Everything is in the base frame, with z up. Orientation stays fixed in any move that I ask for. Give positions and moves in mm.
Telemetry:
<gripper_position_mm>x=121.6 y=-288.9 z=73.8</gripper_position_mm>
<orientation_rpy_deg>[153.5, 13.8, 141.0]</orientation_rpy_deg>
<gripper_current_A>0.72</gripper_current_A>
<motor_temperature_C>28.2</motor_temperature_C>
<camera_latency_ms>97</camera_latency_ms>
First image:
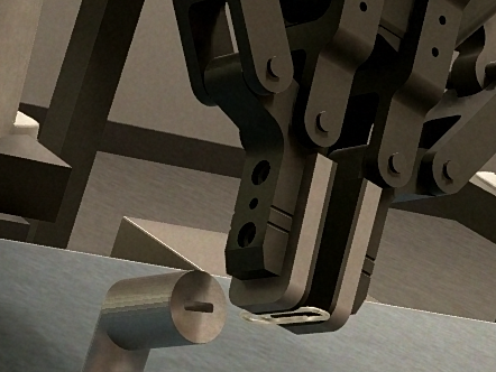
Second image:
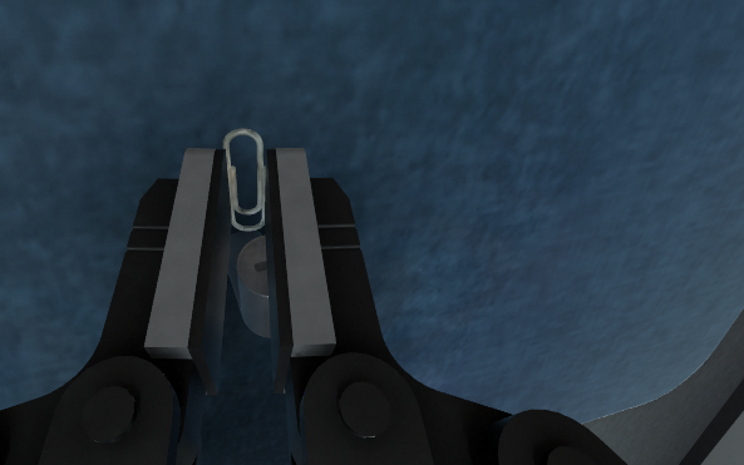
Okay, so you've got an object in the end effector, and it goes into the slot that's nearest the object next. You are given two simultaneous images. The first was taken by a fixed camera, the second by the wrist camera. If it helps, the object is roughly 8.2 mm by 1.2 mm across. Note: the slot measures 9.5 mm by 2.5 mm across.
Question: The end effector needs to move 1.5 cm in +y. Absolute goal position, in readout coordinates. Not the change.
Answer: x=121.6 y=-273.9 z=73.8
